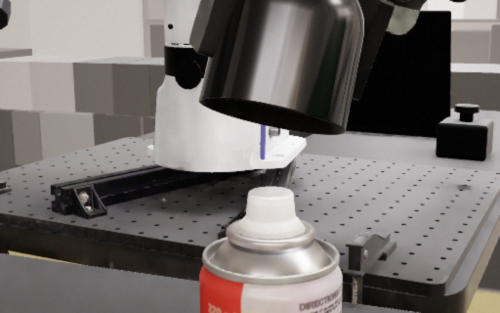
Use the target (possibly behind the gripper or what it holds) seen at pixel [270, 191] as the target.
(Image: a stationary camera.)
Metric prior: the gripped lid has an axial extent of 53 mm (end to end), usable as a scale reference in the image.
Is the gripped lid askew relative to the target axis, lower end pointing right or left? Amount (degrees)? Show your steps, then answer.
Lower end at (271, 117)
30 mm back along its center line: (288, 35)
If it were straight, that would be at (271, 31)
The difference has a component of 18.0 px right
At about 2.85 px/mm, that's 18.0 / 2.85 = 6.3 mm
Its back end leans asin(6.3 / 30) = 12° that way, so its lower end points left
Final answer: left, 12°
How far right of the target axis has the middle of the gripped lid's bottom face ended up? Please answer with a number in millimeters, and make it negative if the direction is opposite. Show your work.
Lower end at (271, 117), target at (270, 191)
Gap along the axis ≈ 26.8 mm
Pushed straight on, it lands at (271, 191)
Its miss has a component of 1.0 px right
Scale that way ≈ 2.77 px/mm
Offset = 1.0 / 2.77 = 0.4 mm
Final answer: +0.4
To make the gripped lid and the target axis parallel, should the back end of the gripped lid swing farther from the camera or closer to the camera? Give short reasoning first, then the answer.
If it were straight, the gripped lid would be seen about 81° from end-on
It's seen about 98° from end-on
Its back end leans 98 - 81 = 17° farther from the camera, so its lower end points closer to the camera
Final answer: closer
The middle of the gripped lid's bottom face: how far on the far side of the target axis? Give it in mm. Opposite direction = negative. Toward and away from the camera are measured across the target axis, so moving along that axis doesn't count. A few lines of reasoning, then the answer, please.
Lower end at (271, 117), target at (270, 191)
Gap along the axis ≈ 26.8 mm
Pushed straight on, it lands at (271, 191)
Its miss has a component of 0.1 px farther from the camera
Scale that way ≈ 0.7 px/mm
Offset = 0.1 / 0.7 = 0.1 mm
Final answer: +0.1
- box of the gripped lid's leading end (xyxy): [198, 98, 344, 135]
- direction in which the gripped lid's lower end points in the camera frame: [-0.21, 0.97, -0.08]
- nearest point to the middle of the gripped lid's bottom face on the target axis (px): (270, 117)
